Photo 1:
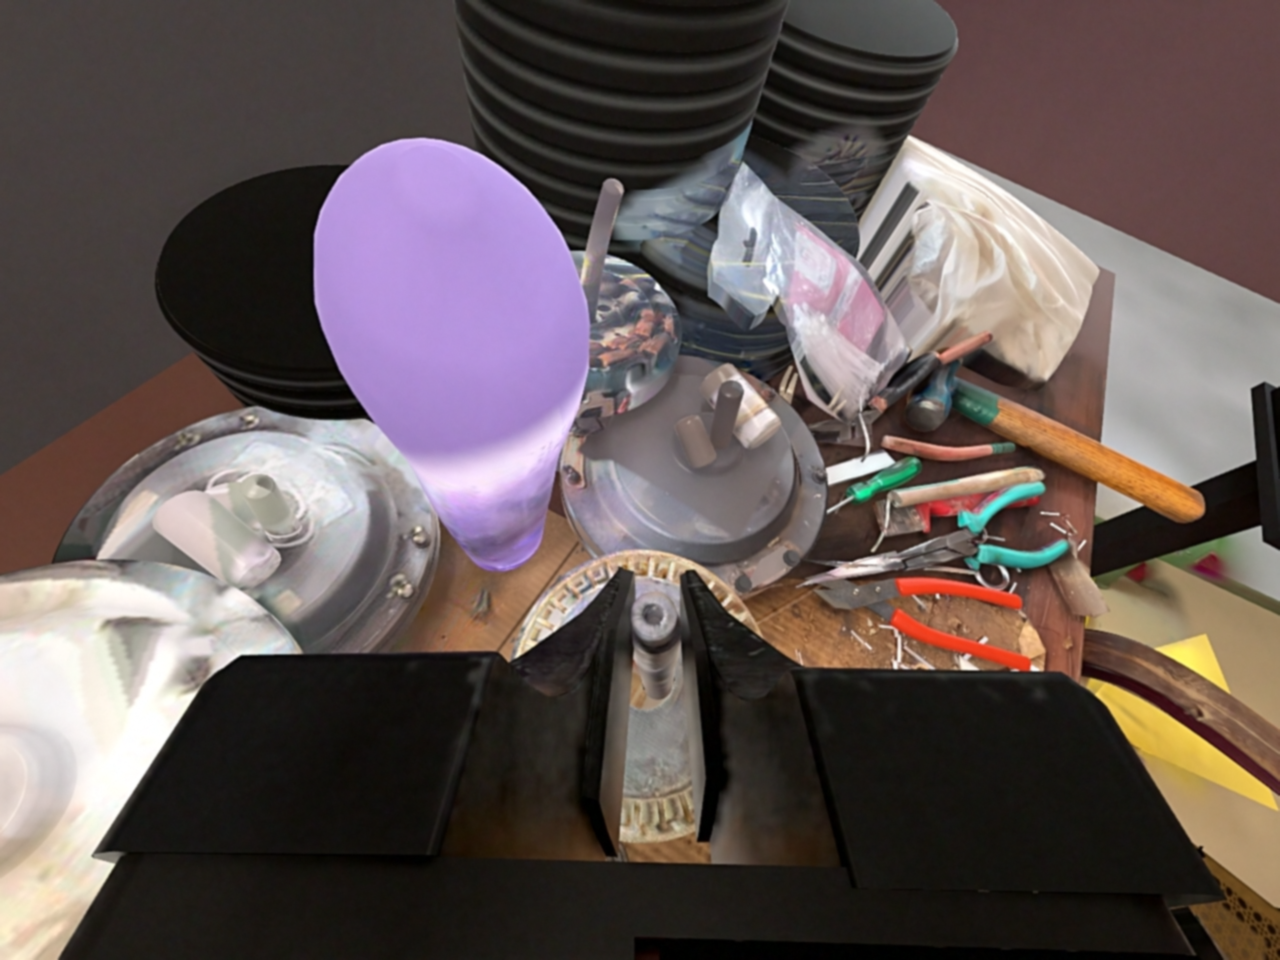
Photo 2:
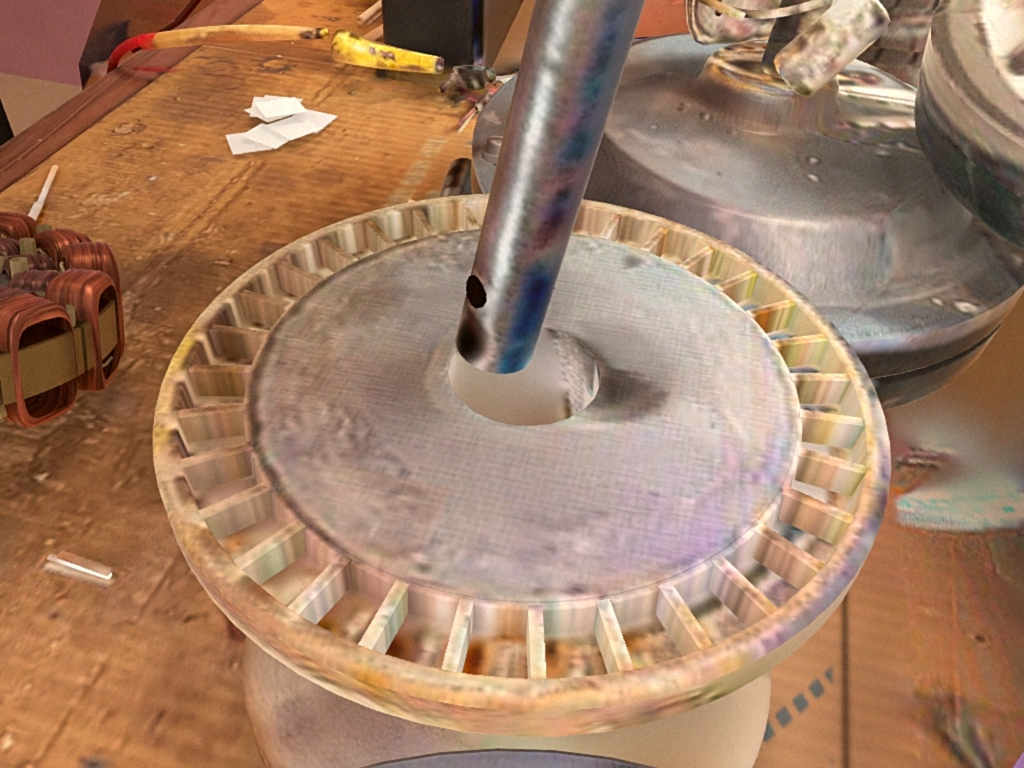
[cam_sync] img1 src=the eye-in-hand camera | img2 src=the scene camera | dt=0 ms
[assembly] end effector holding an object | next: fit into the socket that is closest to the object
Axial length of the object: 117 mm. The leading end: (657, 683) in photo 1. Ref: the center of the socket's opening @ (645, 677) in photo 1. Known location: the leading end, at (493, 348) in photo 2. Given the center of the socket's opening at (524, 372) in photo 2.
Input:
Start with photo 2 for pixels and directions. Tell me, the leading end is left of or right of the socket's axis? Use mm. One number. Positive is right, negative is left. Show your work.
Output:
Leading end at (493, 348), socket at (524, 372)
Gap along the axis ≈ 4.2 mm
Pushed straight in, it lands at (493, 366)
Its miss has a component of 31.6 px left
Scale that way ≈ 5.56 px/mm
Offset = 31.6 / 5.56 = 5.7 mm
Answer: -5.7
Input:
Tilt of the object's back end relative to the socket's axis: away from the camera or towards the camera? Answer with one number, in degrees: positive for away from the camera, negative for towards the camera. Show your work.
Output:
If it were straight, the object would be seen about 50° from end-on
It's seen about 51° from end-on
Its back end leans 51 - 50 = 1° away from the camera, so its leading end points towards the camera
Answer: 1
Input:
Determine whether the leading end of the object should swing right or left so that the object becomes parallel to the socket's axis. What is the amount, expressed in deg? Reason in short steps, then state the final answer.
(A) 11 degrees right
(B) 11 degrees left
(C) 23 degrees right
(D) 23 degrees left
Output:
Leading end at (493, 348)
50 mm back along its center line: (567, 80)
If it were straight, that would be at (501, 72)
The difference has a component of 66.4 px right
At about 7.18 px/mm, that's 66.4 / 7.18 = 9.2 mm
Its back end leans asin(9.2 / 50) = 11° that way, so its leading end points left
Answer: A
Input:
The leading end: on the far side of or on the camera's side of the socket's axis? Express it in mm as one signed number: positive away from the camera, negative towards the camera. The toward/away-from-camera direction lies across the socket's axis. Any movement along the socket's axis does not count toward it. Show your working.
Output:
Leading end at (493, 348), socket at (524, 372)
Gap along the axis ≈ 4.2 mm
Pushed straight in, it lands at (493, 366)
Its miss has a component of 4.5 px away from the camera
Scale that way ≈ 3.66 px/mm
Offset = 4.5 / 3.66 = 1.2 mm
Answer: 1.2
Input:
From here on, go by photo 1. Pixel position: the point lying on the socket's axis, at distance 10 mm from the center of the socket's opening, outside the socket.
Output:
(648, 675)
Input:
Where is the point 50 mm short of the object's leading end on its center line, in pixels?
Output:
(656, 663)
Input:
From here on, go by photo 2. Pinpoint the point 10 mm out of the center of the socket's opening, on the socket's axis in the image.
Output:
(527, 328)
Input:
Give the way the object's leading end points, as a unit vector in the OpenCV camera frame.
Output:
[-0.22, 0.72, 0.66]
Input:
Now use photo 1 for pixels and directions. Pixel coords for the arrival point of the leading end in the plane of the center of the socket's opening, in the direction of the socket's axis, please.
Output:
(656, 684)
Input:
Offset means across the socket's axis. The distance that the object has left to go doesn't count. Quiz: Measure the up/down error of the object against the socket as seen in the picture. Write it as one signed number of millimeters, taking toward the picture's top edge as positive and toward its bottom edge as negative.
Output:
-2.9 mm
